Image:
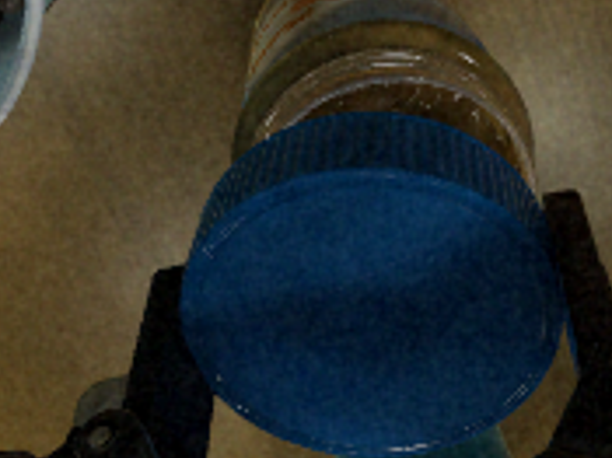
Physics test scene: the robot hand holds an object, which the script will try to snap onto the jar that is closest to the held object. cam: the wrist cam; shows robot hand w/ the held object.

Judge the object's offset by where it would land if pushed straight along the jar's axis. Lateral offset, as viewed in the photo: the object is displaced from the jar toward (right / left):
Left
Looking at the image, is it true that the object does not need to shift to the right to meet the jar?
No
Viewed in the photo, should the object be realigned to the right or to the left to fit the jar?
Right
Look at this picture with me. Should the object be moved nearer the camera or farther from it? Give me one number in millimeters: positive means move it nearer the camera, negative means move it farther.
+1.9 mm
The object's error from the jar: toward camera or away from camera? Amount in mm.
Away from camera, 1.9 mm.
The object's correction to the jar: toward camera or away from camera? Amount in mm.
Toward camera, 1.9 mm.
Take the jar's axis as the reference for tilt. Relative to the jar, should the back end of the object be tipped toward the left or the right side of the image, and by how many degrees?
Toward the right side, 7 degrees
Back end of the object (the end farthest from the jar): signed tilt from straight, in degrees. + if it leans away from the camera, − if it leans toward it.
4°
